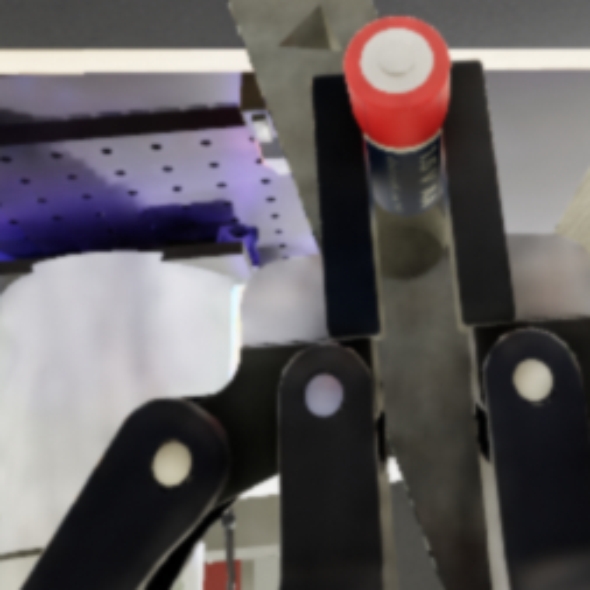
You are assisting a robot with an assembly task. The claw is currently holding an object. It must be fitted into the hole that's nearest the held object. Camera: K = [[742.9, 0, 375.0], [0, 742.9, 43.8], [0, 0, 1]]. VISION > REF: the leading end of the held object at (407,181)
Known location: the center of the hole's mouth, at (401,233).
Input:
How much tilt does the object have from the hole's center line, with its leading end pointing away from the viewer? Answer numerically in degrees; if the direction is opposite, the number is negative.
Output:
6
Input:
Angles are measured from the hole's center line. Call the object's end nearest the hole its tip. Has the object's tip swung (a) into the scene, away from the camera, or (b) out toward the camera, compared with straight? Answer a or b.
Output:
a
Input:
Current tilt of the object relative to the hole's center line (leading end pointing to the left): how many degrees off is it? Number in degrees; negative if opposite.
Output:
0
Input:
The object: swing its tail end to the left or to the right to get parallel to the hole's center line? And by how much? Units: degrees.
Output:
0°
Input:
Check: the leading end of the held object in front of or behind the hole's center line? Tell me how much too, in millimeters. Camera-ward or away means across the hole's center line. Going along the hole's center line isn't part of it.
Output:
Behind, 5.2 mm
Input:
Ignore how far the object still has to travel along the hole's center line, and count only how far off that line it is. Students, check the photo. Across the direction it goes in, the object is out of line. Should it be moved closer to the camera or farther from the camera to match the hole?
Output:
Closer
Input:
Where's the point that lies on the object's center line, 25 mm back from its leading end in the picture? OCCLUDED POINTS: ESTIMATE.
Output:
(402,131)
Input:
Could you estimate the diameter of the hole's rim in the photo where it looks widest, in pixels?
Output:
92 px
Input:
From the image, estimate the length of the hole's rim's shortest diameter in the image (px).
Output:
88 px
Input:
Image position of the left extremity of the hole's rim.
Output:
(356,238)
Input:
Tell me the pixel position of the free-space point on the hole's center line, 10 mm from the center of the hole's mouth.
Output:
(399,214)
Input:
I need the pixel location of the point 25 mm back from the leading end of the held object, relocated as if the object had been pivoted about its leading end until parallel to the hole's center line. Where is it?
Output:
(400,116)
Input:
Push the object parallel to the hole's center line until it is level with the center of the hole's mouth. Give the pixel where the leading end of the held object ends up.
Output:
(409,207)
